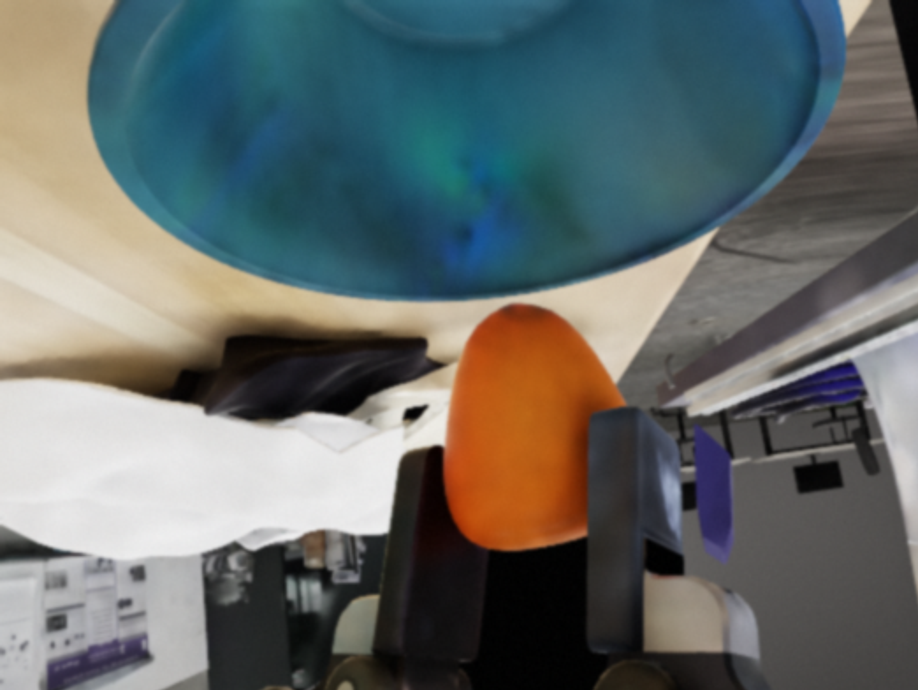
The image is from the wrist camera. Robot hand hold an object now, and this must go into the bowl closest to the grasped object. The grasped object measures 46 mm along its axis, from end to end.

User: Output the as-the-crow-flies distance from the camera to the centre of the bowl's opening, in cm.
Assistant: 12.6 cm
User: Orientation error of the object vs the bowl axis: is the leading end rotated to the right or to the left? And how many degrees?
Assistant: 1° left
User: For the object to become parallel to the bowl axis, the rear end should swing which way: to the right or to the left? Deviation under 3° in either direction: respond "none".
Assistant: none
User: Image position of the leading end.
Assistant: (513, 303)
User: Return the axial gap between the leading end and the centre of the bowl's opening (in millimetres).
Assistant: 20
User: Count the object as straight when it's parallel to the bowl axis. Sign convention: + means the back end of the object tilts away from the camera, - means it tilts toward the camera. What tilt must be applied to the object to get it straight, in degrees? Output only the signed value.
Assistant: -4
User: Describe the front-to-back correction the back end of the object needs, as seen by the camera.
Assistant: Leaning toward the camera
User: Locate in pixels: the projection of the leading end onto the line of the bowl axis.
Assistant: (508, 288)
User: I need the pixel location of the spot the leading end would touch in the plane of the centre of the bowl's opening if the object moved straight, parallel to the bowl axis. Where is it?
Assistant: (499, 207)
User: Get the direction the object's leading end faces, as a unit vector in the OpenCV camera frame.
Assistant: [-0.17, -0.98, 0.07]
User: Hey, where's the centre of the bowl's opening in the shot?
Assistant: (494, 186)
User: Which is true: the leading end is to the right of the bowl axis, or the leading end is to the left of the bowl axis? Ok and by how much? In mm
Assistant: 1 mm right
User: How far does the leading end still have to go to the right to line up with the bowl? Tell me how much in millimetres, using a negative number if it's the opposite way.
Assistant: -1
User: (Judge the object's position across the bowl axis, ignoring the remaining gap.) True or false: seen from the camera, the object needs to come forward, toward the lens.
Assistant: True
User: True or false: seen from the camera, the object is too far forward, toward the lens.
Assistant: False
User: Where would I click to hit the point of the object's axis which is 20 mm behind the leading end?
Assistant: (531, 405)
